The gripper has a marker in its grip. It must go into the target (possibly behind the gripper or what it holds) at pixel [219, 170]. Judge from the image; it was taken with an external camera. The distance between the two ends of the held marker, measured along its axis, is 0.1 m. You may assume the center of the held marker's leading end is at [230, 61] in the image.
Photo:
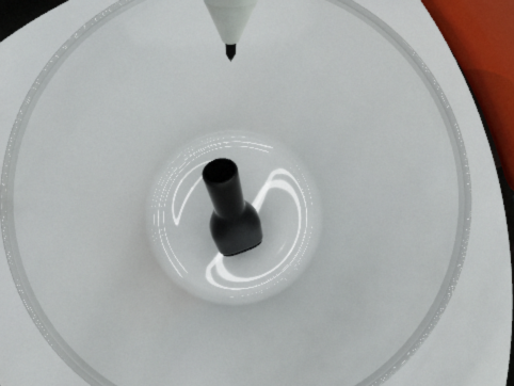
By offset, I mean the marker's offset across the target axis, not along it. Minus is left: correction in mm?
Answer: -8.0 mm
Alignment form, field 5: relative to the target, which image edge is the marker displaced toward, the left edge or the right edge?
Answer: Right edge
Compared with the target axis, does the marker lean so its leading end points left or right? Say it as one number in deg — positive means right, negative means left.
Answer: -7
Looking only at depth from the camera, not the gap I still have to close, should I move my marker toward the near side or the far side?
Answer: Toward the far side.
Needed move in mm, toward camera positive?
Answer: -3.6 mm
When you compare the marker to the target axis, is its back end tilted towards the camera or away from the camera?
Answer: Towards
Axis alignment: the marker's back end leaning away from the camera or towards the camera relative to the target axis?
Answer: Towards
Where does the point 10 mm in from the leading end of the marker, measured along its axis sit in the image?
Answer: [230, 17]
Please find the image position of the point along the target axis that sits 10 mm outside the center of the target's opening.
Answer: [211, 145]
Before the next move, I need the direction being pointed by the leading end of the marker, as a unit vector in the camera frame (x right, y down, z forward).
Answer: [-0.05, 0.25, 0.97]
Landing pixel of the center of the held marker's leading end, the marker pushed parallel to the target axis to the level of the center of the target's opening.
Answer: [250, 173]
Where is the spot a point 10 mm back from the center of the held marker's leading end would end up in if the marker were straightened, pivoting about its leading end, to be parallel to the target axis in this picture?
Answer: [222, 14]
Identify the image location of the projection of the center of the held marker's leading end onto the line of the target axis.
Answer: [187, 64]
